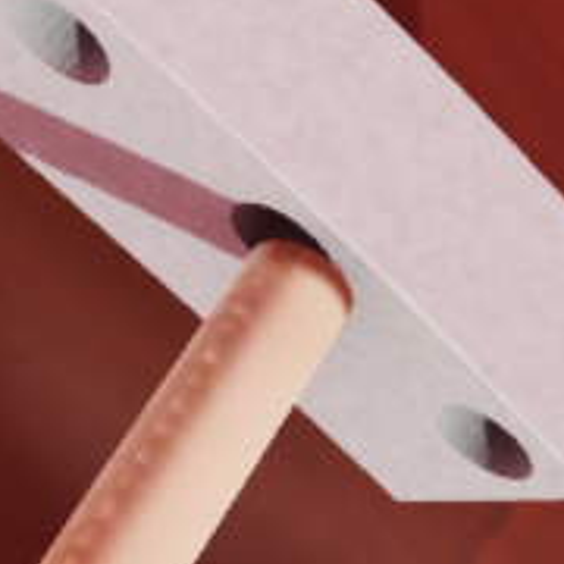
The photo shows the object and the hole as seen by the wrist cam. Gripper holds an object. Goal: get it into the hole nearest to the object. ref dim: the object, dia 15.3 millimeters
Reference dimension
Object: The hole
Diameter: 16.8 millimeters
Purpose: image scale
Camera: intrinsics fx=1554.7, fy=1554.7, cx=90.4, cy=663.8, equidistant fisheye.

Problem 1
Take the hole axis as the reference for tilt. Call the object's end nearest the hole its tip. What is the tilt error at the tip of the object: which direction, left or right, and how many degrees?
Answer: Left, 3°

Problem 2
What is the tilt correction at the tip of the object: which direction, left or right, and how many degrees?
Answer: Right, 3°

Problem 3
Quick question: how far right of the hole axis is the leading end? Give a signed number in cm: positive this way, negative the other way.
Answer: 0.49

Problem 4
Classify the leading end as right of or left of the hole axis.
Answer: right

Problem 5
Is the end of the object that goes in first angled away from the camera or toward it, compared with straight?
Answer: away

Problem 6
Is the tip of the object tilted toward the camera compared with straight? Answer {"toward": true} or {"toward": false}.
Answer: {"toward": false}
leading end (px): (301, 281)
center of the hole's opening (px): (282, 245)
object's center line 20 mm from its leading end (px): (230, 390)
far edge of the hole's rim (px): (268, 266)
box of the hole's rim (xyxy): [230, 202, 336, 288]
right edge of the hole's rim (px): (333, 284)
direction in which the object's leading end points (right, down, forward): [0.51, -0.80, 0.31]
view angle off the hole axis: 65°
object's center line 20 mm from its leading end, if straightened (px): (217, 394)
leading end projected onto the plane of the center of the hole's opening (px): (312, 267)
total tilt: 10°
